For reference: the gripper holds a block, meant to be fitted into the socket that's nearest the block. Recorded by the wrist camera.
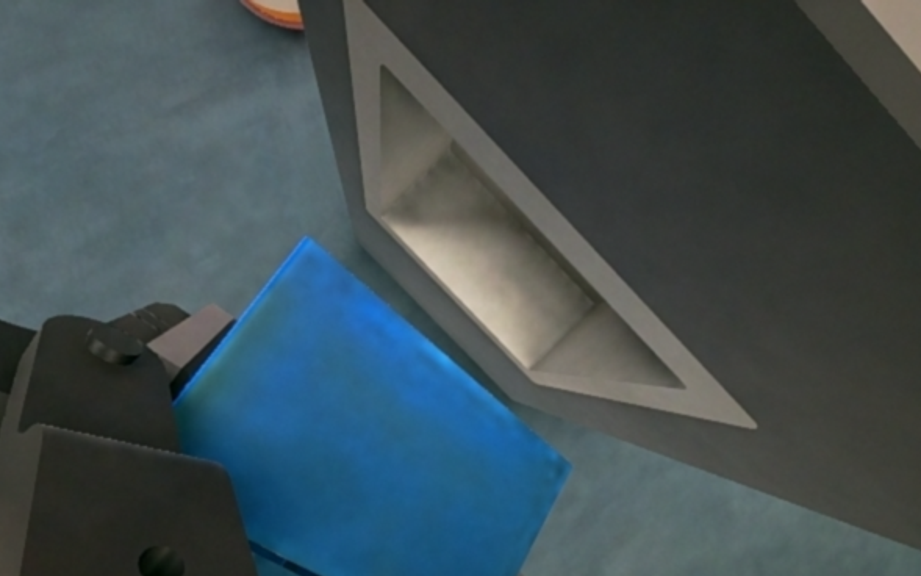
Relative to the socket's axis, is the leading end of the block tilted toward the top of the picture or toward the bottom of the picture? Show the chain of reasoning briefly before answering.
Leading end at (387, 368)
30 mm back along its center line: (312, 481)
If it were straight, that would be at (296, 459)
The difference has a component of 25.6 px toward the bottom of the picture
At about 4.43 px/mm, that's 25.6 / 4.43 = 5.8 mm
Its tail end leans asin(5.8 / 30) = 11° that way, so its leading end points toward the top of the picture
Final answer: Up
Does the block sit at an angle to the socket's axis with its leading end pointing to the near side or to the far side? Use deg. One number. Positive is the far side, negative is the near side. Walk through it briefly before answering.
If it were straight, the block would be seen about 91° from end-on
It's seen about 77° from end-on
Its tail end leans 91 - 77 = 14° to the near side, so its leading end points to the far side
Final answer: 14
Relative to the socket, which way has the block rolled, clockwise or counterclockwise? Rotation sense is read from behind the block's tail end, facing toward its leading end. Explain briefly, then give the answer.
Across its leading end, its midline runs from (275, 279) to (476, 439)
Matched to the socket, that would run from (274, 291) to (494, 442)
So it's rolled about 16° clockwise
Final answer: Clockwise
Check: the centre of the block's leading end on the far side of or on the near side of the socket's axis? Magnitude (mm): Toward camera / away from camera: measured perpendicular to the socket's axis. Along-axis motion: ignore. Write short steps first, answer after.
Leading end at (387, 368), socket at (482, 274)
Gap along the axis ≈ 31.1 mm
Pushed straight in, it lands at (482, 273)
Its miss has a component of 0.8 px to the near side
Scale that way ≈ 1.38 px/mm
Offset = 0.8 / 1.38 = 0.6 mm
Final answer: Near side, 0.6 mm
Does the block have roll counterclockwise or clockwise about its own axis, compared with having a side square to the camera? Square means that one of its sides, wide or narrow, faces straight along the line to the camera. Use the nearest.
Clockwise
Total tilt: 18°
